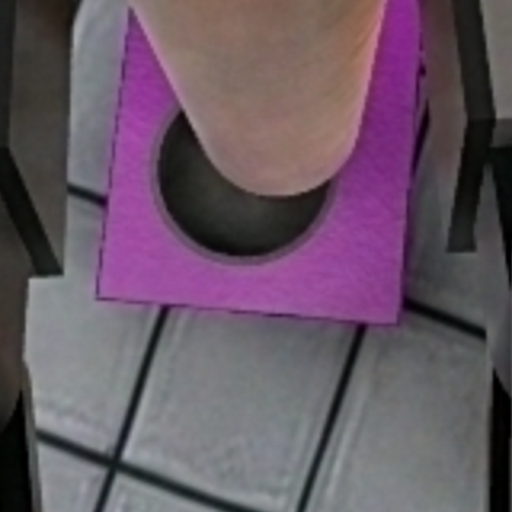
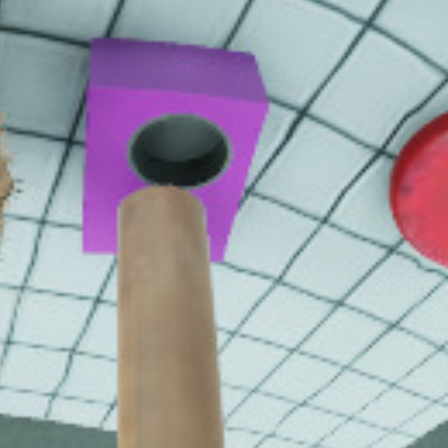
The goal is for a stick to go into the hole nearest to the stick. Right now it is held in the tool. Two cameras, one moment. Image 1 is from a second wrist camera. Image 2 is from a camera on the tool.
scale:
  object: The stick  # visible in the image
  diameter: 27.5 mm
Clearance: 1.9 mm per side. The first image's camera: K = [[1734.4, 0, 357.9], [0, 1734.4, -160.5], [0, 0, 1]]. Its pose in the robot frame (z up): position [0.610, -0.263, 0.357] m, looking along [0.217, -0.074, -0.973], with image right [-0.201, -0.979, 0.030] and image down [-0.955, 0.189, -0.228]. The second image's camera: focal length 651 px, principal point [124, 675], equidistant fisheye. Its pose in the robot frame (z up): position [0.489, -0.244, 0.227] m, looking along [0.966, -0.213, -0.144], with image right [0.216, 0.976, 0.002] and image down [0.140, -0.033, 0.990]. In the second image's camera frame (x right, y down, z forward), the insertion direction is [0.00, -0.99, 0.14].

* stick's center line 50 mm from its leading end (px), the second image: [167, 335]

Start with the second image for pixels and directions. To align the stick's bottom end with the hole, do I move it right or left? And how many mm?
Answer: right, 7.2 mm
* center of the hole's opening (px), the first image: [244, 168]
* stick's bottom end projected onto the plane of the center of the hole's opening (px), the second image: [158, 170]

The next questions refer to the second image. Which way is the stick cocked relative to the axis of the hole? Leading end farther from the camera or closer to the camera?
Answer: closer

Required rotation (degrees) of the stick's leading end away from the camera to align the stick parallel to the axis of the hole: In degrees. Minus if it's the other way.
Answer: 3
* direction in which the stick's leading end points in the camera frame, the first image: [-0.03, 0.29, 0.96]
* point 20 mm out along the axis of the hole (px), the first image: [240, 162]
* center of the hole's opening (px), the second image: [179, 153]
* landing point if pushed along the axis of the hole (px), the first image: [280, 123]
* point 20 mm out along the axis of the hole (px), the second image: [183, 188]
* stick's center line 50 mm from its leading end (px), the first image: [272, 66]
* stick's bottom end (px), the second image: [161, 213]
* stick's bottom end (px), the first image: [278, 114]

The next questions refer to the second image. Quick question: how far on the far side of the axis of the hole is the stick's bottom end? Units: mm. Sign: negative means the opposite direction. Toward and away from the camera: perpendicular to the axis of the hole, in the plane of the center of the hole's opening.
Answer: 7.3

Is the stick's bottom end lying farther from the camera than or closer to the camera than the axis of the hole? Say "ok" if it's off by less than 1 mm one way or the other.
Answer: farther
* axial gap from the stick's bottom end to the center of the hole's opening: 23.6 mm

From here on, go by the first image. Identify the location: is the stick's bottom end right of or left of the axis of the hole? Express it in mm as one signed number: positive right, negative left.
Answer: 6.5

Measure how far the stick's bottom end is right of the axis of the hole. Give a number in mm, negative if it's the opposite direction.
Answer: 6.5
